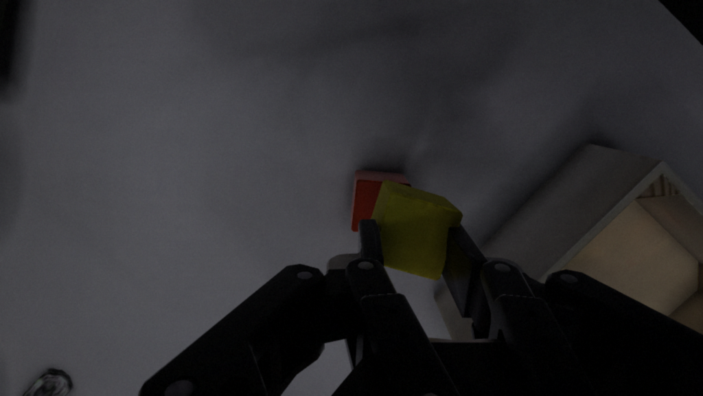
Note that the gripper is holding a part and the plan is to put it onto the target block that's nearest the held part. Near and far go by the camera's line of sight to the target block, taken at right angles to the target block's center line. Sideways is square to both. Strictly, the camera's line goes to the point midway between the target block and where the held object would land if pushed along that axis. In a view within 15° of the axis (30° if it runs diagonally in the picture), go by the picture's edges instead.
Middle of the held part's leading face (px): (404, 218)
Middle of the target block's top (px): (381, 208)
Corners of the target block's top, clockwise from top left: (356, 179), (412, 184), (405, 236), (351, 232)
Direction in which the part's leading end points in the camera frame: [-0.03, -0.23, 0.97]
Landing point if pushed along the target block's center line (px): (396, 200)
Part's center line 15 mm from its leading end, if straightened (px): (409, 229)

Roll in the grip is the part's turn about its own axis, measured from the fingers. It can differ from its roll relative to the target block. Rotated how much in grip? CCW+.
-15°

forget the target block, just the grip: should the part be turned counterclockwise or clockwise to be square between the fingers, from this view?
counterclockwise

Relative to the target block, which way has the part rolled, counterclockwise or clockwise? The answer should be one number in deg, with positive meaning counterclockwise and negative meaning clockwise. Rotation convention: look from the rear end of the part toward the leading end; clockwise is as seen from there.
-12

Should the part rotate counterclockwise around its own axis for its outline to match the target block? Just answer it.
Yes
